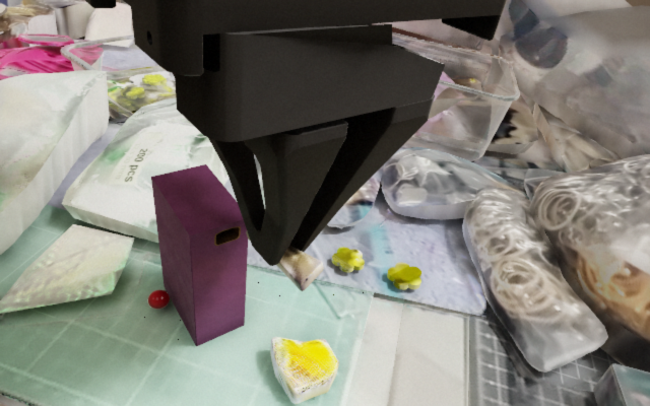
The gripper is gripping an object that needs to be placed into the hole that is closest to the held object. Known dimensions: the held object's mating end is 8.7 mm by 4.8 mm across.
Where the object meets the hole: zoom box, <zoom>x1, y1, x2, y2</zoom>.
<zoom>210, 180, 330, 300</zoom>
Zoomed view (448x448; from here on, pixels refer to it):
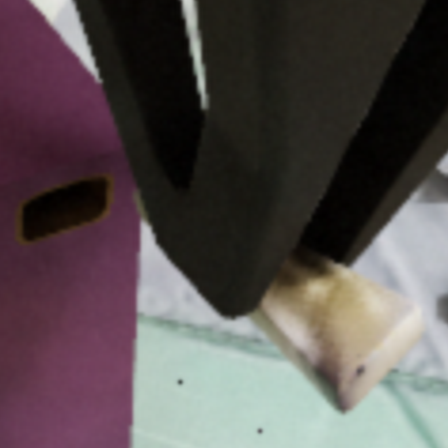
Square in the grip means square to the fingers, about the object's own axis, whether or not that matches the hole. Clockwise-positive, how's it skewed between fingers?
-14°
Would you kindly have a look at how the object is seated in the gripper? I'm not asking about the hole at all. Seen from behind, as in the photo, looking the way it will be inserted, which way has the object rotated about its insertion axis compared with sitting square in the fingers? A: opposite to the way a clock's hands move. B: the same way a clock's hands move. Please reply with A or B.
A
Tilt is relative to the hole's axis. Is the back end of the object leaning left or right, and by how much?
Right, 9°
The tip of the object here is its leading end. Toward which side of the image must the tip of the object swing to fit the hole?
Right
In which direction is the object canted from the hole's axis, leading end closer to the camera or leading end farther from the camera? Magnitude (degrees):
farther, 9°
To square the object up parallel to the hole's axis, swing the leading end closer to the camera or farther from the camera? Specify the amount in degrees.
closer, 9°
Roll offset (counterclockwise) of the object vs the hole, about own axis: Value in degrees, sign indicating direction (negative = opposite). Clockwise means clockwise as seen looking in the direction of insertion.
+13
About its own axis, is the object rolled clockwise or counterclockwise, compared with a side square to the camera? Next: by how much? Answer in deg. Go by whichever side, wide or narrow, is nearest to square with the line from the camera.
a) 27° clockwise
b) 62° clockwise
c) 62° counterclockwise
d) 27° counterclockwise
a
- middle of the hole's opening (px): (65, 208)
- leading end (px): (151, 190)
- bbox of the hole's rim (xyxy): [21, 177, 108, 240]
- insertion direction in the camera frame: [-0.57, -0.56, 0.60]
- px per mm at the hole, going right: 8.9
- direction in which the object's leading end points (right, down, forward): [-0.64, -0.35, 0.68]
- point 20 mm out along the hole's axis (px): (148, 319)
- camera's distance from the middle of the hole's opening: 19.6 cm
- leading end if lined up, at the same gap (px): (84, 233)
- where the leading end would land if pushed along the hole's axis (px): (131, 166)
